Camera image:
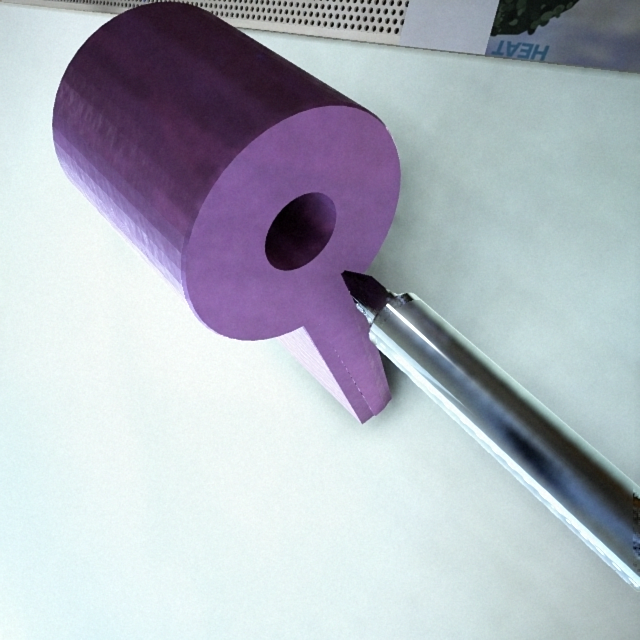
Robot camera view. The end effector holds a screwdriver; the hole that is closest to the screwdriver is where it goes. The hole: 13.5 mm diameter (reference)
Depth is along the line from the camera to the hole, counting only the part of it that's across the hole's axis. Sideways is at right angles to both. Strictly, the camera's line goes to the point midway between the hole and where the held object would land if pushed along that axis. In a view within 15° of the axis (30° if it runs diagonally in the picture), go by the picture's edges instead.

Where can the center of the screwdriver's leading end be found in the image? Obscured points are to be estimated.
(343, 273)
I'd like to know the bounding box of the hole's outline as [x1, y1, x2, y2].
[265, 192, 336, 270]
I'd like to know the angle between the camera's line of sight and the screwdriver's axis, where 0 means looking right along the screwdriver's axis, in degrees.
59 degrees
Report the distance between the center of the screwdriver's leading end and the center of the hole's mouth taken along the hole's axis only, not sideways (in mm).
6.0 mm
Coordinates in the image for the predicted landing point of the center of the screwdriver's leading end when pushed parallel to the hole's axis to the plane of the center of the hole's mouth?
(319, 253)
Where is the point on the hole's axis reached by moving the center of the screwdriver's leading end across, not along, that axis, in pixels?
(325, 252)
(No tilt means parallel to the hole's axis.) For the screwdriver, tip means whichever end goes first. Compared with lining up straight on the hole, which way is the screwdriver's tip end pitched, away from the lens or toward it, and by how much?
Toward the lens, 5°
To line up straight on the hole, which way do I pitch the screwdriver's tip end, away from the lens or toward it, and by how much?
Away from the lens, 5°
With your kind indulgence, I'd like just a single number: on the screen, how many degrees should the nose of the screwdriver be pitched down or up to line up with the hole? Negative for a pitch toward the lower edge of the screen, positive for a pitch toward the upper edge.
-2°
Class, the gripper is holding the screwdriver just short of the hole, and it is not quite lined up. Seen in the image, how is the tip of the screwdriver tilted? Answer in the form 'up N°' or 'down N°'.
up 2°
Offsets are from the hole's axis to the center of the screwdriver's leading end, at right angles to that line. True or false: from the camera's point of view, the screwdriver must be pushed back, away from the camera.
False
